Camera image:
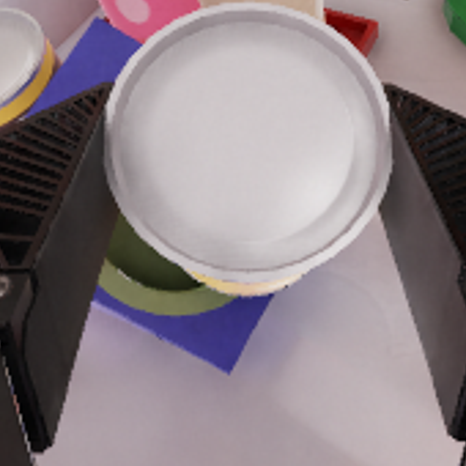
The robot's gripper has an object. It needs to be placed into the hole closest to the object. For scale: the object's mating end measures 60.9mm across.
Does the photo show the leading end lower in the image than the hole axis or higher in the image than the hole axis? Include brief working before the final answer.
Leading end at (248, 210), hole at (180, 202)
Gap along the axis ≈ 5.9 mm
Pushed straight in, it lands at (245, 211)
Its miss has a component of 8.0 px toward the bottom of the picture
Scale that way ≈ 2.71 px/mm
Offset = 8.0 / 2.71 = 3.0 mm
Answer: lower
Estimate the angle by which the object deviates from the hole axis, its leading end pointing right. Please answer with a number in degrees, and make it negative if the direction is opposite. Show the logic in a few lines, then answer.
Leading end at (248, 210)
50 mm back along its center line: (248, 179)
If it were straight, that would be at (277, 192)
The difference has a component of 28.0 px left
At about 3.5 px/mm, that's 28.0 / 3.5 = 8.0 mm
Its tail end leans asin(8.0 / 50) = 9° that way, so its leading end points right
Answer: 9
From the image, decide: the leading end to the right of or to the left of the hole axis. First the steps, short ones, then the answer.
Leading end at (248, 210), hole at (180, 202)
Gap along the axis ≈ 5.9 mm
Pushed straight in, it lands at (245, 211)
Its miss has a component of 65.1 px right
Scale that way ≈ 2.72 px/mm
Offset = 65.1 / 2.72 = 23.9 mm
Answer: right
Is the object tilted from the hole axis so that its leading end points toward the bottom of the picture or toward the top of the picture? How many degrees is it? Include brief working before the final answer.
Leading end at (248, 210)
50 mm back along its center line: (248, 179)
If it were straight, that would be at (277, 192)
The difference has a component of 13.2 px toward the top of the picture
At about 3.53 px/mm, that's 13.2 / 3.53 = 3.7 mm
Its tail end leans asin(3.7 / 50) = 4° that way, so its leading end points toward the bottom of the picture
Answer: down, 4 degrees
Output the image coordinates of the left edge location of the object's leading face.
(162, 210)
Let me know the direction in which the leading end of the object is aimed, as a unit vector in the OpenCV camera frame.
[-0.05, 0.25, 0.97]
